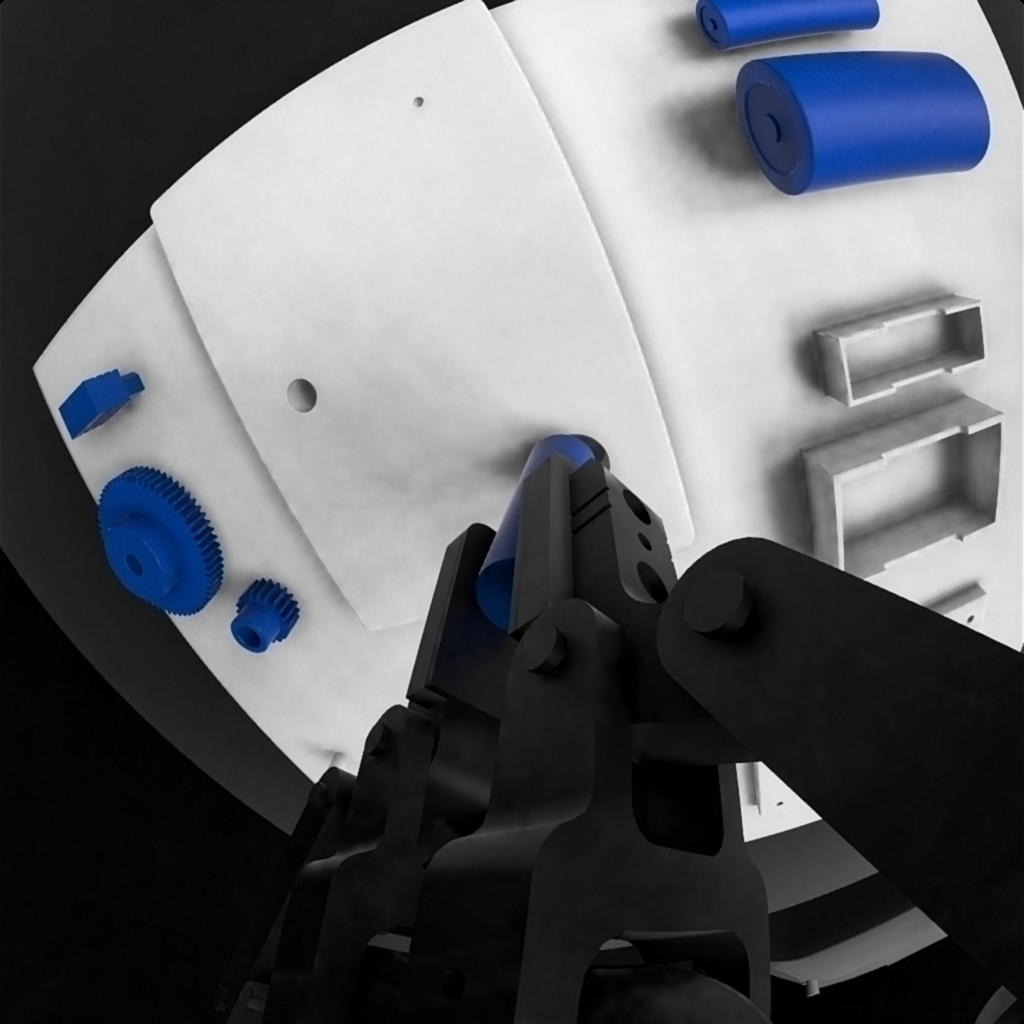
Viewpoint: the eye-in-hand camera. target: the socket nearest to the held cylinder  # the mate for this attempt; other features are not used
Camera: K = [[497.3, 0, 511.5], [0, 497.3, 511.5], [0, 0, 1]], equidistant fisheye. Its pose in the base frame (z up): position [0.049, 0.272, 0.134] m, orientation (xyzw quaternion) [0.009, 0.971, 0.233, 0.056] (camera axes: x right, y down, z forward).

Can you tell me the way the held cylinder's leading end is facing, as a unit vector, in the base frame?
[-0.11, -0.07, -0.99]
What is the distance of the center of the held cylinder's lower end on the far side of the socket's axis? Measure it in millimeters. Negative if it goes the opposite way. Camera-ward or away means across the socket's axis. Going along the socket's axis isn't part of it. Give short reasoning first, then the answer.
Leading end at x=562, y=465, socket at x=575, y=467
Gap along the axis ≈ 3.4 mm
Pushed straight in, it lands at x=562, y=459
Its miss has a component of 7.3 px closer to the camera
Scale that way ≈ 3.81 px/mm
Offset = 7.3 / 3.81 = 1.9 mm
So: -1.9
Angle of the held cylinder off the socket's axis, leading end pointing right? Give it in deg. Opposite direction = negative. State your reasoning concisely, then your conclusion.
Leading end at x=562, y=465
10 mm back along its center line: x=557, y=484
If it were straight, that would be at x=562, y=481
The difference has a component of 4.8 px left
At about 4.56 px/mm, that's 4.8 / 4.56 = 1.1 mm
Its rear end leans asin(1.1 / 10) = 6° that way, so its leading end points right
So: 6
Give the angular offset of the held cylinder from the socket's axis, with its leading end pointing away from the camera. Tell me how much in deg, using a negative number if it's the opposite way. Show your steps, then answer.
Leading end at x=562, y=465
10 mm back along its center line: x=557, y=484
If it were straight, that would be at x=562, y=481
The difference has a component of 2.7 px farther from the camera
At about 4.18 px/mm, that's 2.7 / 4.18 = 0.6 mm
Its rear end leans asin(0.6 / 10) = 3° that way, so its leading end points closer to the camera
So: -3
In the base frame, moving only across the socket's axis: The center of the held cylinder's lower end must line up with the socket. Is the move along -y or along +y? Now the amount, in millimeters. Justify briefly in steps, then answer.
Move right ≈ 3.1 mm, along [-1.00, 0.00, 0.00]
Move farther from the camera ≈ 1.9 mm, along [0.00, 1.00, 0.00]
y: 3.1 × 0.0 + 1.9 × 1.0 = 1.9 mm
So: 1.9 mm +y
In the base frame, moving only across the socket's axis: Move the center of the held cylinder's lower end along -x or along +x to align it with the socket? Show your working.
Move right ≈ 3.1 mm, along [-1.00, 0.00, 0.00]
Move farther from the camera ≈ 1.9 mm, along [0.00, 1.00, 0.00]
x: 3.1 × -1.0 + 1.9 × 0.0 = -3.1 mm
So: -x
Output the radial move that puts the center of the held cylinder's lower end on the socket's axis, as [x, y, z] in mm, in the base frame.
[-3.1, 1.9, 0.0]
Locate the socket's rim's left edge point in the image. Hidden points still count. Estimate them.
x=540, y=467
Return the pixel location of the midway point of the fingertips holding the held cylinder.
x=539, y=552
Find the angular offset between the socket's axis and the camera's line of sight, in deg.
22
